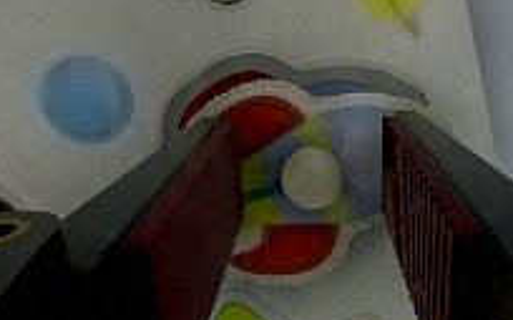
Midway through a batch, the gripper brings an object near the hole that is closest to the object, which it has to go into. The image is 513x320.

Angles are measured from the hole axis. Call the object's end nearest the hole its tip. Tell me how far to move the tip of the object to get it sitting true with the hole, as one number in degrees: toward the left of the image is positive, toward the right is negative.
9.2°
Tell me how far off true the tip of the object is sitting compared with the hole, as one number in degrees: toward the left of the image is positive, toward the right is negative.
-9.2°
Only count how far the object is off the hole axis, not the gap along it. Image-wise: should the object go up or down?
Up
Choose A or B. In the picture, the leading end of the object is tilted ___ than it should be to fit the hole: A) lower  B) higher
A
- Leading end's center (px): (299, 178)
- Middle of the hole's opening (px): (283, 151)
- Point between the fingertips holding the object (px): (311, 168)
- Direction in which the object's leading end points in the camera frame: [-0.02, -0.21, 0.98]
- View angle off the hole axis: 12.2°
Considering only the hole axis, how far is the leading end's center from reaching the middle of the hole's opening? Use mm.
Unclear from nearly end-on: roughly 0 to 10 mm. A side view would help.
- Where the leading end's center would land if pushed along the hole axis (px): (296, 172)
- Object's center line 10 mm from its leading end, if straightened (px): (306, 188)
